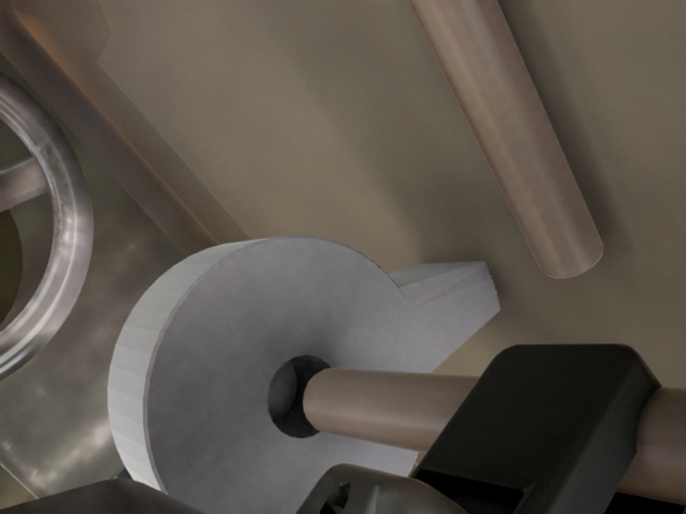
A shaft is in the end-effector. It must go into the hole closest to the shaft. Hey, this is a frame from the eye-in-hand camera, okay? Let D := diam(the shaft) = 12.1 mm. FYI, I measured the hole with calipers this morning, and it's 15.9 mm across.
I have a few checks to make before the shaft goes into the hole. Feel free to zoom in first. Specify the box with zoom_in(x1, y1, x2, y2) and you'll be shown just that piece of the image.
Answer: zoom_in(170, 230, 450, 510)
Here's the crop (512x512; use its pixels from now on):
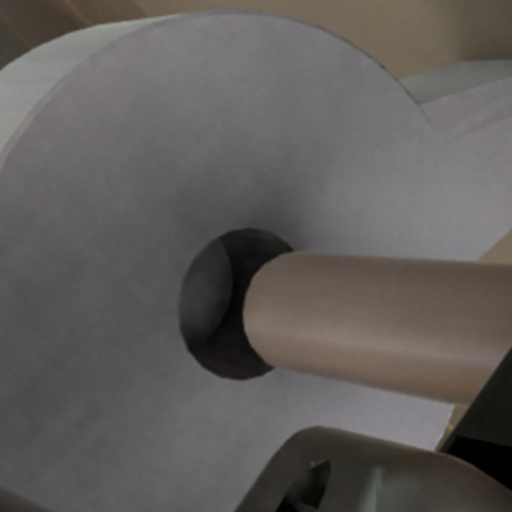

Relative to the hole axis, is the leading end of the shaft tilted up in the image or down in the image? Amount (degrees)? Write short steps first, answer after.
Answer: Leading end at [290, 310]
30 mm back along its center line: [473, 334]
If it were straight, that would be at [471, 355]
The difference has a component of 21.0 px up in the image
At about 12.01 px/mm, that's 21.0 / 12.01 = 1.7 mm
Its rear end leans asin(1.7 / 30) = 3° that way, so its leading end points down in the image
=> Down, 3°

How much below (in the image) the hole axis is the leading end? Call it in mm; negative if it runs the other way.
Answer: -0.4

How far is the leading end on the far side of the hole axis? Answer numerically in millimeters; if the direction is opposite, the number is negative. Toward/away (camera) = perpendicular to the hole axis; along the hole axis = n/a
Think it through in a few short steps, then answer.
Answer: Leading end at [290, 310], hole at [245, 303]
Gap along the axis ≈ 5.9 mm
Pushed straight in, it lands at [262, 303]
Its miss has a component of 15.7 px farther from the camera
Scale that way ≈ 8.12 px/mm
Offset = 15.7 / 8.12 = 1.9 mm
=> +1.9
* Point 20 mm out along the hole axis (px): [348, 329]
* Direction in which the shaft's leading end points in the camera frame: [-0.53, 0.10, 0.84]
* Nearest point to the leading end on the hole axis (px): [273, 310]
